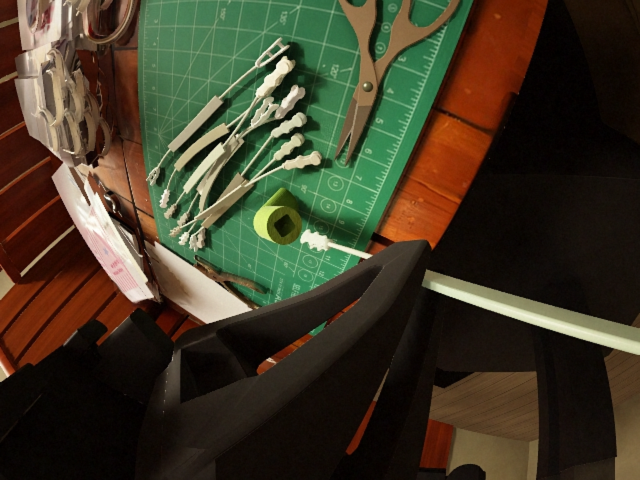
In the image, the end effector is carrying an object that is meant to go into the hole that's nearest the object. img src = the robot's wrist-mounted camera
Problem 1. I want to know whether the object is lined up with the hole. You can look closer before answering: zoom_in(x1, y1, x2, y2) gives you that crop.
zoom_in(240, 200, 340, 300)
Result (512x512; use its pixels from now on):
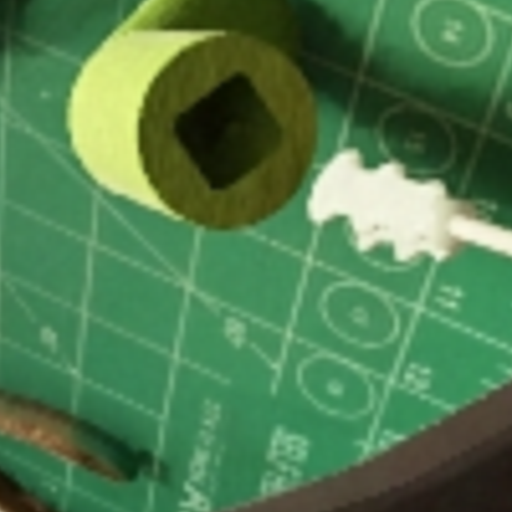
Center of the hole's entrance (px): [229, 132]
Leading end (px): [346, 197]
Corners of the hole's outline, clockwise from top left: [168, 123], [242, 67], [289, 141], [217, 197]
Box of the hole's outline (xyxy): [168, 67, 289, 197]
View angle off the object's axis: 25 deg
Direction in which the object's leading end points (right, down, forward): [-0.45, -0.12, 0.89]
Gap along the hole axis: 25.0 mm
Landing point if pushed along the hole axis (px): [271, 176]
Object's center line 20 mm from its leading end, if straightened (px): [420, 218]
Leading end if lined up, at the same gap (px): [300, 148]

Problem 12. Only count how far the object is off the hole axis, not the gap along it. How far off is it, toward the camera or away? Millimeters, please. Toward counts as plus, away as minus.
-8.1 mm

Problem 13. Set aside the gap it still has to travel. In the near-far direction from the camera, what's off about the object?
It's too far from the camera.

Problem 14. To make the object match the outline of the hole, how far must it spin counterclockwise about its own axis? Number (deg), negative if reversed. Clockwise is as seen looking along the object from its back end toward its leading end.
-23
